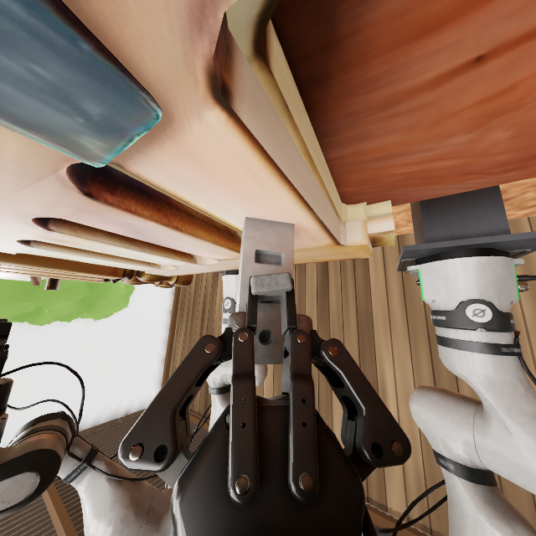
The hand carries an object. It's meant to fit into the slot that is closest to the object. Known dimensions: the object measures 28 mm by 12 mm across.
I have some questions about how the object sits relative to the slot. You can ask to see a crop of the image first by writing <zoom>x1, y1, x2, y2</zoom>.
<zoom>220, 250, 320, 350</zoom>
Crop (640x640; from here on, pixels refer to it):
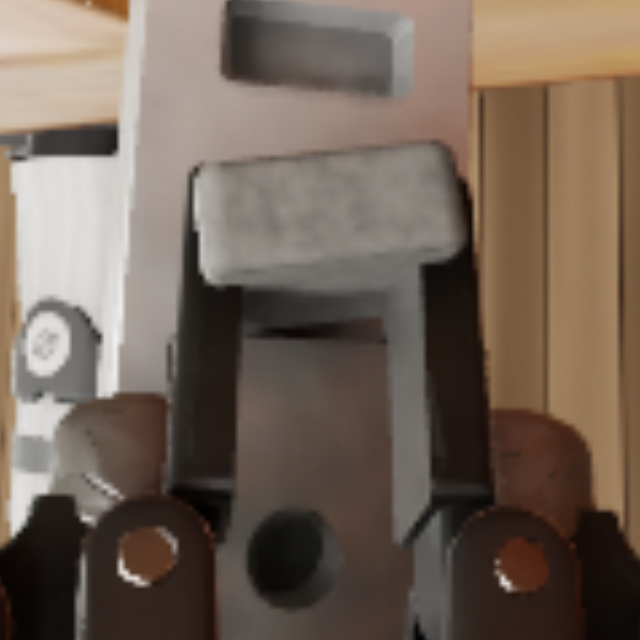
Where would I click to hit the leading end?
(299, 283)
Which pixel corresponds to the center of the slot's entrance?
(307, 291)
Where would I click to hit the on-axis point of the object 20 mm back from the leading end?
(314, 249)
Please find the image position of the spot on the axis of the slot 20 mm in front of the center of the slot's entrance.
(342, 284)
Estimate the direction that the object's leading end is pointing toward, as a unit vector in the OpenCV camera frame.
[-0.09, 0.34, 0.94]
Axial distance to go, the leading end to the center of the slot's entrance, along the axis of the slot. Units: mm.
Hard to tell when looking along the axis: about 0 to 12 mm. A side view would settle it.
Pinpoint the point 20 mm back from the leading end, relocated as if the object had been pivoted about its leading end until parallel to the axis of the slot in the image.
(335, 274)
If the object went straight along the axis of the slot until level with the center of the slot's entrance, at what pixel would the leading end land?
(289, 286)
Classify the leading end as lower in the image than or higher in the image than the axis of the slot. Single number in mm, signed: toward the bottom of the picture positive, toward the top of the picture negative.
-0.8
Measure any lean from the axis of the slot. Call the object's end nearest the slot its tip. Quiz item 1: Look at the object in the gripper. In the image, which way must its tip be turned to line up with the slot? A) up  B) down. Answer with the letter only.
A
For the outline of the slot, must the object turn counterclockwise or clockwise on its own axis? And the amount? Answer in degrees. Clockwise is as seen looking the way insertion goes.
9 degrees clockwise
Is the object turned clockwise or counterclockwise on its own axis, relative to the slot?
Counterclockwise
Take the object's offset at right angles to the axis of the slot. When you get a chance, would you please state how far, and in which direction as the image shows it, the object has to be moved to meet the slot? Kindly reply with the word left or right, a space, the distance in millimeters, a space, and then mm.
right 2.6 mm
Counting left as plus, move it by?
-2.6 mm
